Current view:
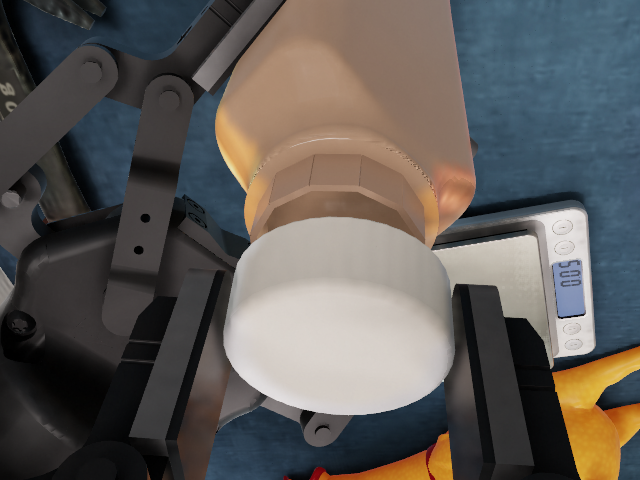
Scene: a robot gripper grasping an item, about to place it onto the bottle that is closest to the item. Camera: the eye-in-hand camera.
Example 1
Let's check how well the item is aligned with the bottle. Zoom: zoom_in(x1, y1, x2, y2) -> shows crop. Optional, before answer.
zoom_in(180, 100, 560, 480)
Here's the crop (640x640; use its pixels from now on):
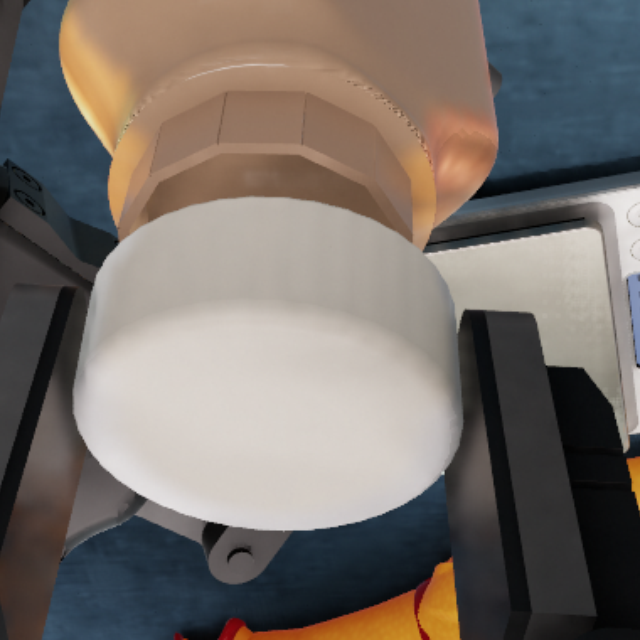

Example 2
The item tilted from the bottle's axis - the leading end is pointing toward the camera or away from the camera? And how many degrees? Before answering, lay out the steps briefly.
If it were straight, the item would be seen about 45° from end-on
It's seen about 52° from end-on
Its rear end leans 52 - 45 = 7° away from the camera, so its leading end points toward the camera
Final answer: 7° toward

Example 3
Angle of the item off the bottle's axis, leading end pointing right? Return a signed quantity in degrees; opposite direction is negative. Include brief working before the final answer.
Leading end at [273, 321]
10 mm back along its center line: [267, 396]
If it were straight, that would be at [267, 388]
The difference has a component of 1.1 px right
At about 9.47 px/mm, that's 1.1 / 9.47 = 0.1 mm
Its rear end leans asin(0.1 / 10) = 1° that way, so its leading end points left
Final answer: -1
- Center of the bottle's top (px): [265, 261]
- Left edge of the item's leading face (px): [91, 305]

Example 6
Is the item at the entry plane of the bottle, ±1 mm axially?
No
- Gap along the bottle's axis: 9.7 mm
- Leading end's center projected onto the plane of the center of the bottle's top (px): [278, 264]
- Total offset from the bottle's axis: 1.6 mm
